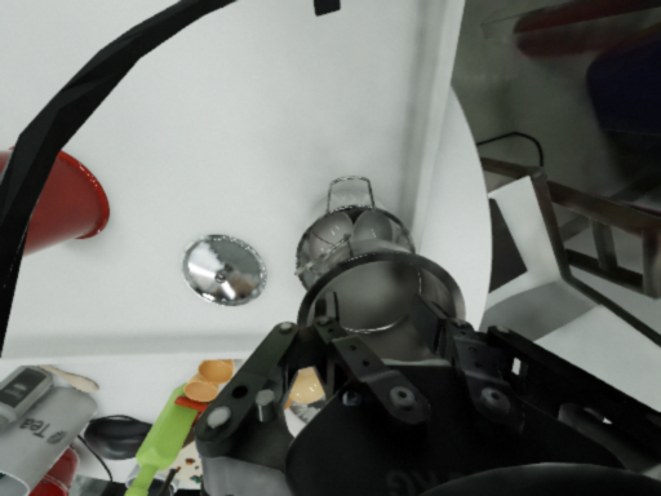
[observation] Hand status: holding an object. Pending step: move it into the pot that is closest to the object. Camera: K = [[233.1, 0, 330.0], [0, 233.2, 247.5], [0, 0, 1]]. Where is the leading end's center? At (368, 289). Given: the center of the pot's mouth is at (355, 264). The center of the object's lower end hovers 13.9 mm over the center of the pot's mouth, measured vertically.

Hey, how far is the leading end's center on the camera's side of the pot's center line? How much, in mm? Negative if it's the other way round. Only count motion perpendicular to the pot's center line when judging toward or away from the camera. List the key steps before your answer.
Leading end at (368, 289), pot at (355, 264)
Gap along the axis ≈ 13.9 mm
Pushed straight in, it lands at (365, 279)
Its miss has a component of 17.0 px away from the camera
Scale that way ≈ 1.04 px/mm
Offset = 17.0 / 1.04 = 16.3 mm
=> -16.3
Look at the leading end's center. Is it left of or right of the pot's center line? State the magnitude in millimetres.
4.6 mm right
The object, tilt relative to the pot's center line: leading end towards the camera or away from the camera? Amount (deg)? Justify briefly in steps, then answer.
If it were straight, the object would be seen about 37° from end-on
It's seen about 33° from end-on
Its rear end leans 37 - 33 = 4° towards the camera, so its leading end points away from the camera
=> 4° away
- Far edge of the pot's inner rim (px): (367, 306)
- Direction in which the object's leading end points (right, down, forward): [-0.02, -0.37, 0.93]
